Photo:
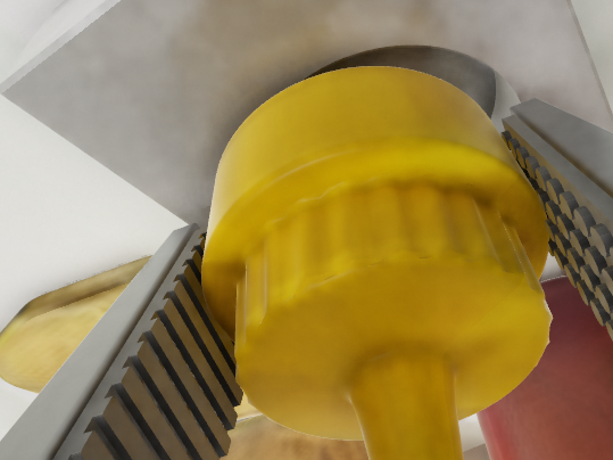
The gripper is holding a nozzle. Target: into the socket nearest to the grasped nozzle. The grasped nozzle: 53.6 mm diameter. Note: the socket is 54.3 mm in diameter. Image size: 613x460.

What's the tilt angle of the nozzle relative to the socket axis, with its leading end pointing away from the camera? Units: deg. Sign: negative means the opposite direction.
4
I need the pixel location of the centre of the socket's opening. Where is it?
(391,169)
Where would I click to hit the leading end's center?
(362,193)
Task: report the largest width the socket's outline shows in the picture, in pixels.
282 px
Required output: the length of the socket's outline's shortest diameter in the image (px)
204 px
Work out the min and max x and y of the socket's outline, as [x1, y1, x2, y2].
[250, 45, 526, 257]
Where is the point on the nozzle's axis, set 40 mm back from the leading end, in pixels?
(408,412)
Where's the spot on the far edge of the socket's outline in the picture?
(409,251)
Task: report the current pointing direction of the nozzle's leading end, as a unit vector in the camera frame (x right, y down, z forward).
[-0.12, -0.57, 0.82]
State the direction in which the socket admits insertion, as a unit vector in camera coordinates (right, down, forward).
[-0.13, -0.62, 0.77]
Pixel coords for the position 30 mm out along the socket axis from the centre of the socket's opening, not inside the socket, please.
(430,305)
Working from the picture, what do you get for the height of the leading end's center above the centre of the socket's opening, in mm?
5.1 mm
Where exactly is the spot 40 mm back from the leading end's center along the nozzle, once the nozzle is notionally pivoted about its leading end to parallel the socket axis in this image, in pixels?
(410,422)
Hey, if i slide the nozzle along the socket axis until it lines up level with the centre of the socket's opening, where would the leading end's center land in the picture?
(358,174)
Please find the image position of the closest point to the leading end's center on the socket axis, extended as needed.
(396,187)
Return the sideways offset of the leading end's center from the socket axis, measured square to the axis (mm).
6.5 mm
